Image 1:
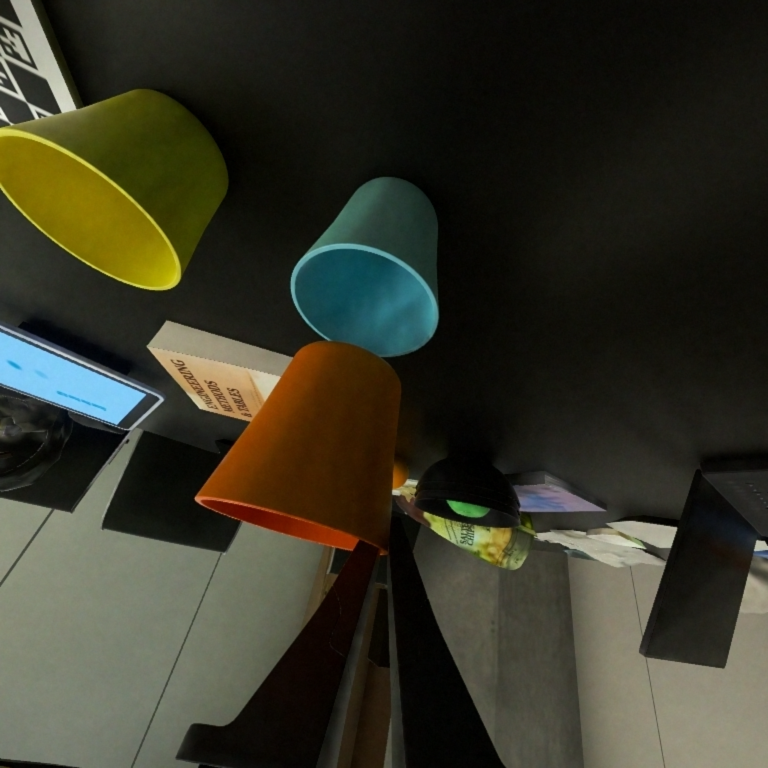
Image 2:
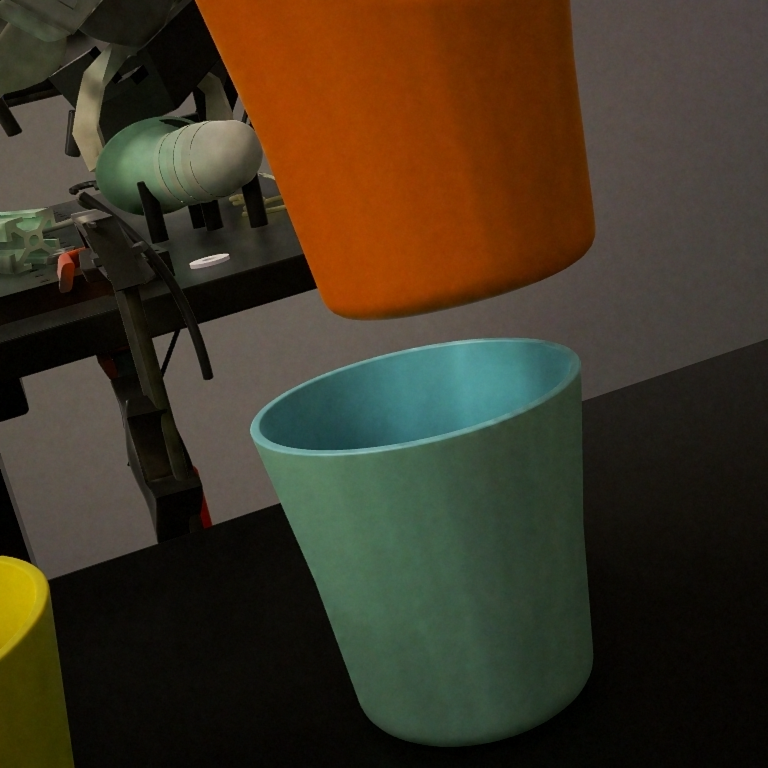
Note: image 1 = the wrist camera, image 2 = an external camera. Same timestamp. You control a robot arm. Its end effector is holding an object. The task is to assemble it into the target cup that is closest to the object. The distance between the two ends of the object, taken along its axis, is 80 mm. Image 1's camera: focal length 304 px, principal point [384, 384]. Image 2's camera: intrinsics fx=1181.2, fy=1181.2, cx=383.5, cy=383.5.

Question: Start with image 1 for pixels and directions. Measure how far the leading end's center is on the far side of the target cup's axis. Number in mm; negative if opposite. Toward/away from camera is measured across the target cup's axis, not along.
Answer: 22.3
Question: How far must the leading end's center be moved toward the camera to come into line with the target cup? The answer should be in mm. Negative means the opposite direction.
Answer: 22.3
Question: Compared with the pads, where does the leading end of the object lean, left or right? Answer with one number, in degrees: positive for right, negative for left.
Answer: 7
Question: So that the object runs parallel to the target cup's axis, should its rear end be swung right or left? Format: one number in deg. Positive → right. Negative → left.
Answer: 1
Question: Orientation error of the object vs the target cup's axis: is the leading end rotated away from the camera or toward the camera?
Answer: away
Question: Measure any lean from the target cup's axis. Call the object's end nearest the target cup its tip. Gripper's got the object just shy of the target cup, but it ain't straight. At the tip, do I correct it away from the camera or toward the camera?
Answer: Toward
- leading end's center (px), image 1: [349, 373]
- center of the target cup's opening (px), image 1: [363, 311]
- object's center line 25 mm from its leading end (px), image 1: [335, 413]
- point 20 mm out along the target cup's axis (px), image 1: [353, 341]
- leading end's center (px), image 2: [462, 283]
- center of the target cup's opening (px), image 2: [413, 389]
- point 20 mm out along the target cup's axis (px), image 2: [395, 308]
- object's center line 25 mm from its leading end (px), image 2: [433, 170]
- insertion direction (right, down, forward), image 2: [0.21, 0.94, 0.27]
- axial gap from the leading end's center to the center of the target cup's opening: 25.8 mm
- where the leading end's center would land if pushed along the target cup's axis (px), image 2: [484, 395]
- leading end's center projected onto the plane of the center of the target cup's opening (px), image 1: [360, 337]
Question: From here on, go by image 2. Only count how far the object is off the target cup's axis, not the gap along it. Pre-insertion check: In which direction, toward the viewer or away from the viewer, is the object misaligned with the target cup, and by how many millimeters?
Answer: Toward the viewer, 16.0 mm
